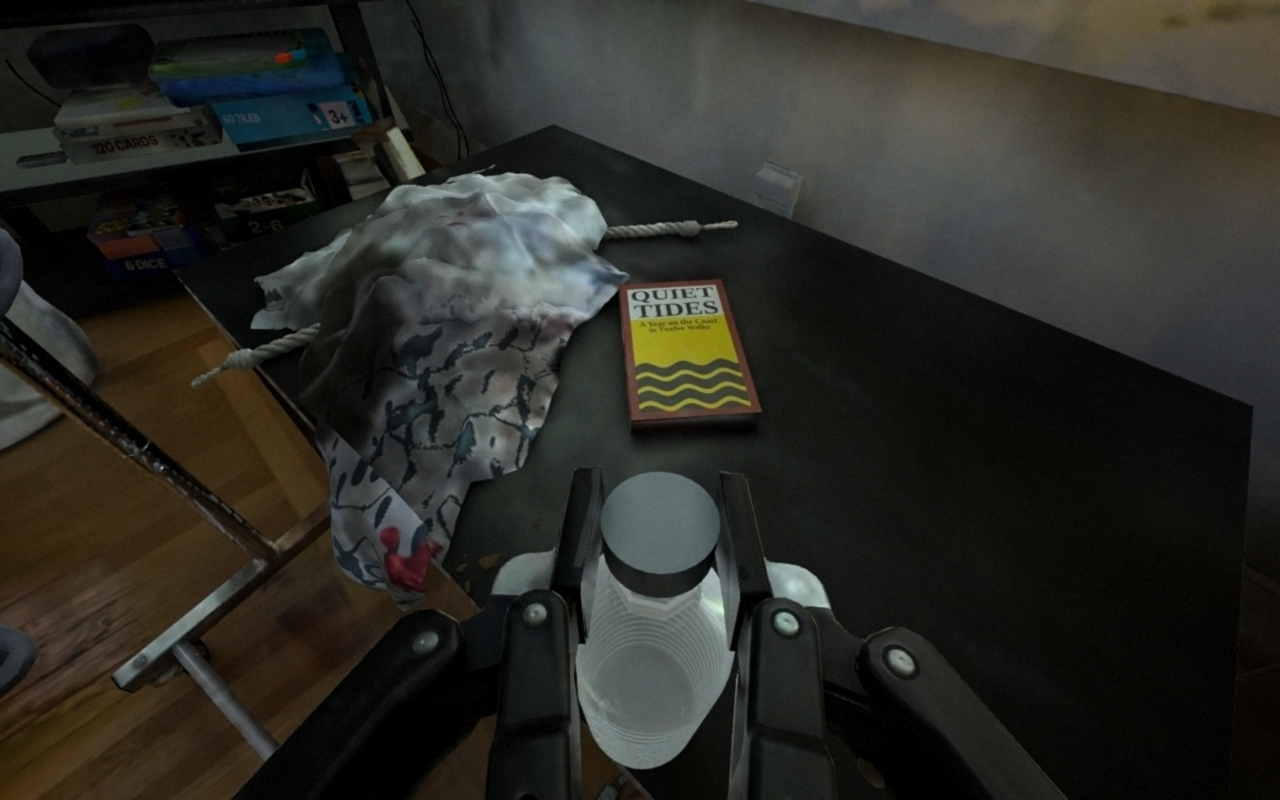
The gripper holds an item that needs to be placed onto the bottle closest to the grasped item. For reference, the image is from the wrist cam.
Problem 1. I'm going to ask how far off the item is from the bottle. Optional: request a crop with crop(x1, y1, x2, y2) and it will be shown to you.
crop(530, 470, 760, 700)
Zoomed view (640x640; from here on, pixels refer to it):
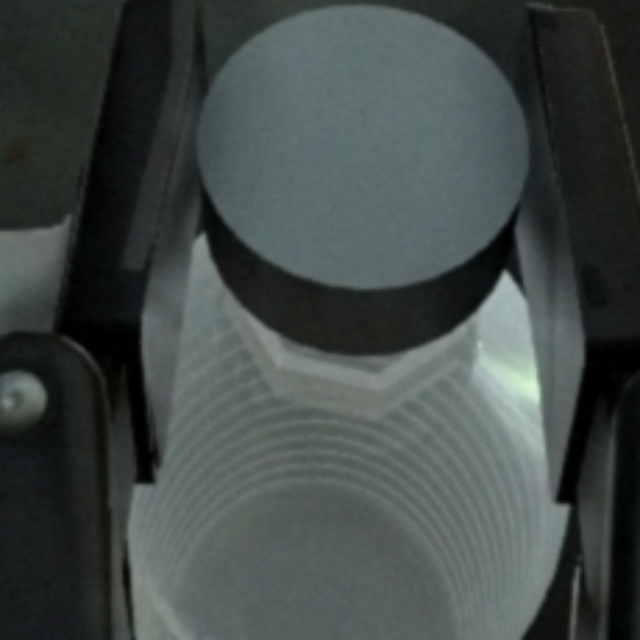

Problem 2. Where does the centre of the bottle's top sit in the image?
[354, 258]

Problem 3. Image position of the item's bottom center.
[358, 206]

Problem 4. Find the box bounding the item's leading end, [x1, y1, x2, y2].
[203, 78, 514, 357]

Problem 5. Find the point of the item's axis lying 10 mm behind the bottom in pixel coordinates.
[361, 147]

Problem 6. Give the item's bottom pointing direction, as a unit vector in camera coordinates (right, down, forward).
[0.00, 0.73, 0.68]

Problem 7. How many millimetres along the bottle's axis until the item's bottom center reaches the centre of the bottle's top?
3.3 mm

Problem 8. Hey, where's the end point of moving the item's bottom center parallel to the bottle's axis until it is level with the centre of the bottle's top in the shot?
[356, 221]

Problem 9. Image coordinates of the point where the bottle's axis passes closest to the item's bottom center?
[355, 244]

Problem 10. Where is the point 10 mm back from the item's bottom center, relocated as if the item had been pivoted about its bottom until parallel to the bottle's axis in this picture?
[363, 157]

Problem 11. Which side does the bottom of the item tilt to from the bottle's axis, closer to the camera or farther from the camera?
closer

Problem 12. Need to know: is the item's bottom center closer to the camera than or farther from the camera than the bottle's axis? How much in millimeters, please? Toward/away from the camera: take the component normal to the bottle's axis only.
farther, 3.8 mm

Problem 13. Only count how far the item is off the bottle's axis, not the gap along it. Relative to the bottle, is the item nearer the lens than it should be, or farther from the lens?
Farther

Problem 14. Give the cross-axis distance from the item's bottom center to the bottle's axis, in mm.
3.8 mm
